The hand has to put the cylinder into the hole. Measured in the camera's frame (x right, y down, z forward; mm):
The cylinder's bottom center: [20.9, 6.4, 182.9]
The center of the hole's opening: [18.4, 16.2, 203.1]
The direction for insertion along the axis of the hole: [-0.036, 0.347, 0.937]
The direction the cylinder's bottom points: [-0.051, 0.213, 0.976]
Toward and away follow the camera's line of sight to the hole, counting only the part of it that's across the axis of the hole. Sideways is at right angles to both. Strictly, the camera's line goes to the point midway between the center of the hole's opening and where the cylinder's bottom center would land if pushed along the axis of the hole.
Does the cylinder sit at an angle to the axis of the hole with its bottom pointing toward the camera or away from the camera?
Away

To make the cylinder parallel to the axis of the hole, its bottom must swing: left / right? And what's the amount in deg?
Right, 4.1°

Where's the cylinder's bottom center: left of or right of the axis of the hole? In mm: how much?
Right, 0.6 mm

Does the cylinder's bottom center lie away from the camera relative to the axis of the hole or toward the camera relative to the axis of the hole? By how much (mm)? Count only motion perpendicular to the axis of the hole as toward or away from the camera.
Away, 2.8 mm
